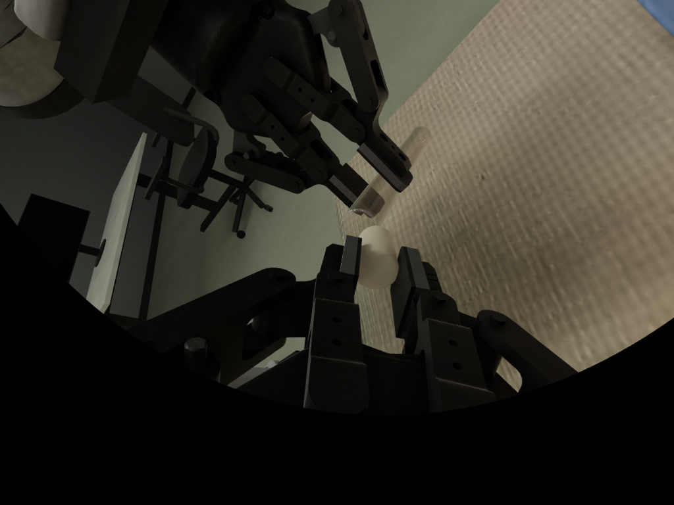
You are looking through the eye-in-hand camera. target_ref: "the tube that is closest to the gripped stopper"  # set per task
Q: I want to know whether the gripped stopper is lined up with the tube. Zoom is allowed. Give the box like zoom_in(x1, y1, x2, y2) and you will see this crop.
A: zoom_in(320, 190, 450, 320)
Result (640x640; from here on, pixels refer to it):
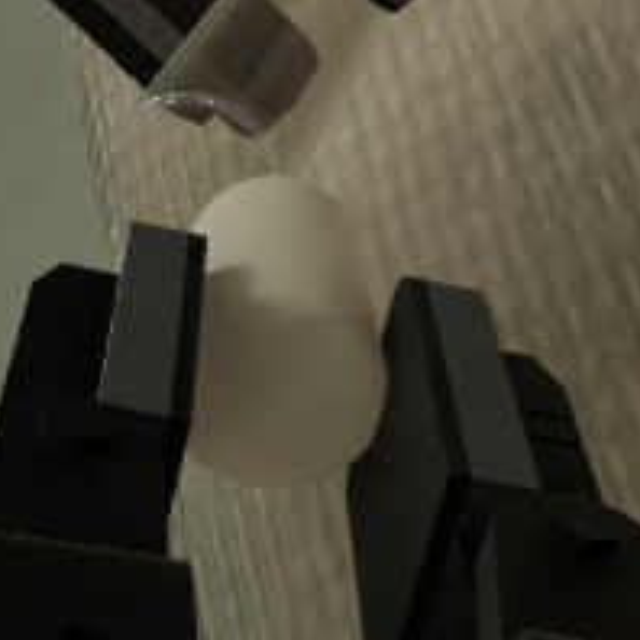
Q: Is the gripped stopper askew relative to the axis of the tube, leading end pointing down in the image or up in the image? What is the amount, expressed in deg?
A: 4° down
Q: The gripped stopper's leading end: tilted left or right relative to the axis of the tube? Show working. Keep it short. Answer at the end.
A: Leading end at (272, 248)
30 mm back along its center line: (274, 397)
If it were straight, that would be at (181, 406)
The difference has a component of 90.0 px right
At about 11.52 px/mm, that's 90.0 / 11.52 = 7.8 mm
Its back end leans asin(7.8 / 30) = 15° that way, so its leading end points left
So: Left
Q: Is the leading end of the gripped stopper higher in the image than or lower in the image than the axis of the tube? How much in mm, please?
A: 3.8 mm higher
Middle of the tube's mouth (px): (192, 180)
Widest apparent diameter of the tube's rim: 163 px
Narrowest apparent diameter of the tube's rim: 140 px
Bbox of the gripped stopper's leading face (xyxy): [189, 171, 357, 323]
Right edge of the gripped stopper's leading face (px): (356, 253)
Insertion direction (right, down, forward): [0.34, -0.47, 0.81]
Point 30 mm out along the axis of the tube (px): (101, 312)
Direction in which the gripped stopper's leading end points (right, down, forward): [0.08, -0.44, 0.89]
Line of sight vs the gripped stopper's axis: 25°
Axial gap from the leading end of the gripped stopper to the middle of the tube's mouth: 18.8 mm
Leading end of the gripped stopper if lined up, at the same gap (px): (137, 260)
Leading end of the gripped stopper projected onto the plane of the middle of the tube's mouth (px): (319, 168)
